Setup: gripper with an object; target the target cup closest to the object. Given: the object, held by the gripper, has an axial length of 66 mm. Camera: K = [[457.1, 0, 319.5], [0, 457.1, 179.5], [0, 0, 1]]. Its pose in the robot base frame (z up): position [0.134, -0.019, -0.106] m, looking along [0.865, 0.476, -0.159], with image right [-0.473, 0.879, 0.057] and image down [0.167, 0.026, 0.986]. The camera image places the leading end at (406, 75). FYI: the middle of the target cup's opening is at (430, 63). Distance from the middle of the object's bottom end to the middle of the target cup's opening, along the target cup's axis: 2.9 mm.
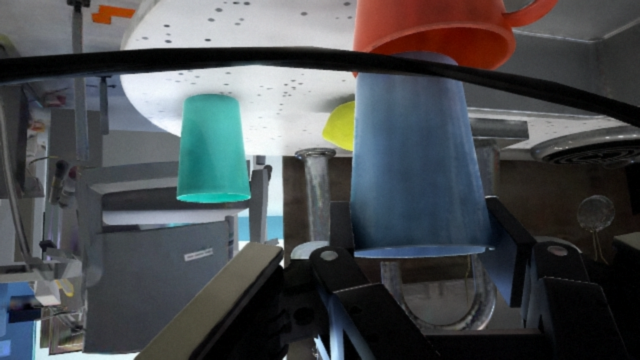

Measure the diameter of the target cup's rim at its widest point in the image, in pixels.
153 px
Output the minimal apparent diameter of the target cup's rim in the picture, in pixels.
57 px
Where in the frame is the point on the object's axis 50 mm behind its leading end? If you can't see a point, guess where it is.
(415, 207)
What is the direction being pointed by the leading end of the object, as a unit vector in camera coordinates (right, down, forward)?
[-0.02, -0.97, 0.23]
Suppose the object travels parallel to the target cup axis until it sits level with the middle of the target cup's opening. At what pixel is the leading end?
(406, 67)
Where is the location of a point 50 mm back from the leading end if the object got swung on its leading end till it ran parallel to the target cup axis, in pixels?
(419, 208)
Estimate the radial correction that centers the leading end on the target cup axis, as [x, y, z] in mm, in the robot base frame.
[-6.3, 6.5, 0.0]
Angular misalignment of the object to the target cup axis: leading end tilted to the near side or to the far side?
far side
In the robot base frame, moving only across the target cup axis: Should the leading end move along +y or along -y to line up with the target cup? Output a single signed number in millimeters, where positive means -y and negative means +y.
-6.5
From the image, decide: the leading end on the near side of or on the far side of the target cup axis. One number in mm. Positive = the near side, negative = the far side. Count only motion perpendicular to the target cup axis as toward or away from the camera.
-0.3
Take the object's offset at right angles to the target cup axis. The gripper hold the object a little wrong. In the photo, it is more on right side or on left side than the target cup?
Left side
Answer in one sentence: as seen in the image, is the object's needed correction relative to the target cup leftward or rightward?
Its needed correction is rightward.
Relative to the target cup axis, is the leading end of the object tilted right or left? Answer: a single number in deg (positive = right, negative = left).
+1
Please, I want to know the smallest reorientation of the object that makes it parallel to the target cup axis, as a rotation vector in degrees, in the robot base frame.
[-4, 3, 0]
